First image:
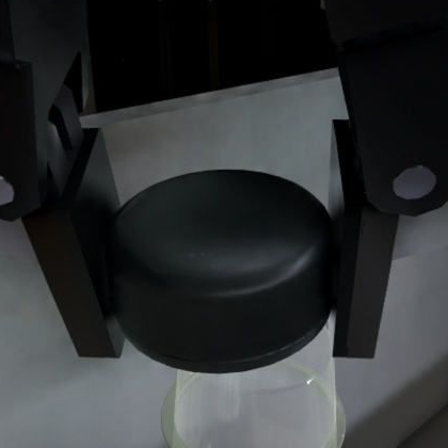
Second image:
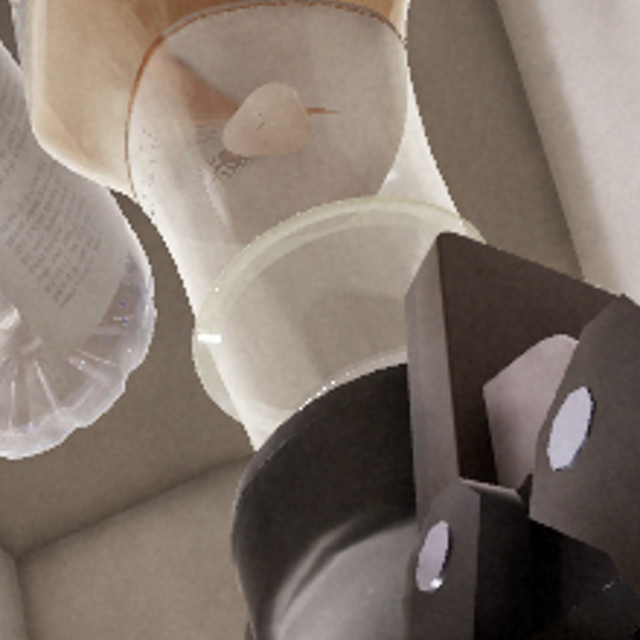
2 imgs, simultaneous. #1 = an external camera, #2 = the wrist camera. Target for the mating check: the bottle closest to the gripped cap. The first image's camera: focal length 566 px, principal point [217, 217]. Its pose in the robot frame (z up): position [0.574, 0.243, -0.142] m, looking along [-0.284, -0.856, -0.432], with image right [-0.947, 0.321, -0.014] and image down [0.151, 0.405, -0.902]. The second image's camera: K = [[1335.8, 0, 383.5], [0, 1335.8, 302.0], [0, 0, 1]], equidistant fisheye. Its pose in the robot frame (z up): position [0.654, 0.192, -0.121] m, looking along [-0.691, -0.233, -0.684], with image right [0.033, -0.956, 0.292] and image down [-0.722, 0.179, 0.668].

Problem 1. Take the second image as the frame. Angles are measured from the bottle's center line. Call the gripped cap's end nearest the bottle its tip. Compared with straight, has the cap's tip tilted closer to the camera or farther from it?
Farther from the camera.
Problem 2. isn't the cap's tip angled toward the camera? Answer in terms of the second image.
no
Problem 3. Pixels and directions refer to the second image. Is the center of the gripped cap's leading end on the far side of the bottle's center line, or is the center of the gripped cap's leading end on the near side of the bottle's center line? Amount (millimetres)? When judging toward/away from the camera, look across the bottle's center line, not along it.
near side, 8.2 mm
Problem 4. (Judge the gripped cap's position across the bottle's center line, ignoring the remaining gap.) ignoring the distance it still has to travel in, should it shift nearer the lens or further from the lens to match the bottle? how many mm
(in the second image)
further from the lens, 8.2 mm
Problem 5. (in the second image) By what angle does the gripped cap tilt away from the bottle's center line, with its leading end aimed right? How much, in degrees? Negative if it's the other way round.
3.9
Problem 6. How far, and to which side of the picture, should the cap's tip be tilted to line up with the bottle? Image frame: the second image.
3.9° to the left
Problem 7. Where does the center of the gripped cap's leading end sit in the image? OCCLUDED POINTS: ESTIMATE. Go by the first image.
[222, 292]
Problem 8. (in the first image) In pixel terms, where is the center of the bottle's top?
[256, 338]
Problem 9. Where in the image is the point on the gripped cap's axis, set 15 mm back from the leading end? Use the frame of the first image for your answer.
[217, 223]
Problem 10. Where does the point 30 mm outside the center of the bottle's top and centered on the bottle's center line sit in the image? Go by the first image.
[258, 201]
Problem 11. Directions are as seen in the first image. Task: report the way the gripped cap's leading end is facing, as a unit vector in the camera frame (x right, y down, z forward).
[0.07, 0.84, 0.54]
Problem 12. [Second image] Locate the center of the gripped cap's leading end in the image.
[421, 500]
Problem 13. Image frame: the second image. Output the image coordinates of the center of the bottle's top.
[399, 443]
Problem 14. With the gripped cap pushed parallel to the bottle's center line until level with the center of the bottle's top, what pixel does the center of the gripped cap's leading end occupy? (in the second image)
[381, 401]
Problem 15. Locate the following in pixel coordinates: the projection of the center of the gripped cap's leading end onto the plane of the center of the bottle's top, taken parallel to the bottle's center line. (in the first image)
[223, 353]
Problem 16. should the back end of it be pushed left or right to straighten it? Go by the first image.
right
